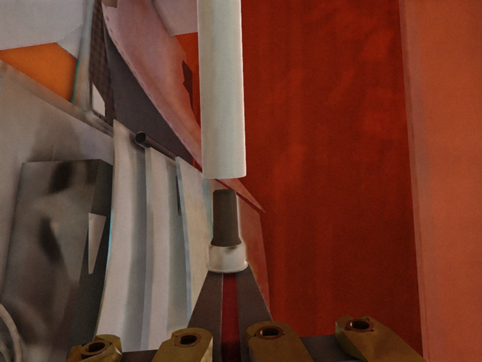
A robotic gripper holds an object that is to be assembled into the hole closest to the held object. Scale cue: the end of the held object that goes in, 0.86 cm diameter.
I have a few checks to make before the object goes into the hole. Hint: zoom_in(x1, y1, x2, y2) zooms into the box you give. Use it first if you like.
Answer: zoom_in(140, 140, 290, 290)
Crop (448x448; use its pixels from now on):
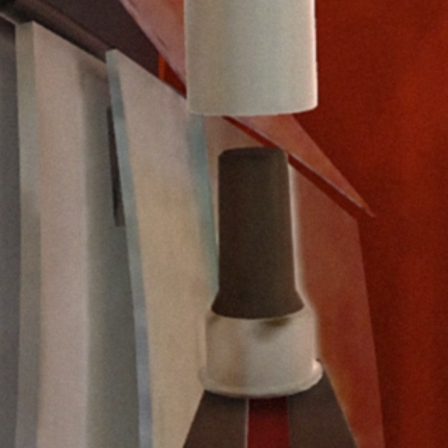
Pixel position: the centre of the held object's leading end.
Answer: (252, 150)
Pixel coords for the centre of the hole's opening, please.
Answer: (252, 107)
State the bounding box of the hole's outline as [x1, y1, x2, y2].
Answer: [196, 101, 308, 114]
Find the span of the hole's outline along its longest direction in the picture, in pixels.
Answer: 113
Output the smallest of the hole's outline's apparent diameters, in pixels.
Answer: 12
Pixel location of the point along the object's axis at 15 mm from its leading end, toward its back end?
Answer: (256, 275)
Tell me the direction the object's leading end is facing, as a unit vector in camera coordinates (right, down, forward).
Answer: [-0.03, -0.99, -0.12]
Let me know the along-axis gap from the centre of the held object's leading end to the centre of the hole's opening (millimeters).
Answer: 5
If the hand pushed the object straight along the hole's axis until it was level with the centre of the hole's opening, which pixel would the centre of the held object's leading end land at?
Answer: (250, 106)
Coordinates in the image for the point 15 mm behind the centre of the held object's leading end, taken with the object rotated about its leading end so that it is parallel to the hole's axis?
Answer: (257, 275)
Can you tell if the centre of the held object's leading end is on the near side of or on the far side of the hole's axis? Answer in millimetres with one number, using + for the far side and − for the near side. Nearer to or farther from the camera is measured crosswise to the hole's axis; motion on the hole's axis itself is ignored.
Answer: +2
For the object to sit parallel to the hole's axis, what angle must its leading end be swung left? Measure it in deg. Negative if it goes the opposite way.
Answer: 0
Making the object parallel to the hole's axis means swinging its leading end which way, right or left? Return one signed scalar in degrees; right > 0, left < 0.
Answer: 0
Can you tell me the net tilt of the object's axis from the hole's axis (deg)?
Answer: 0
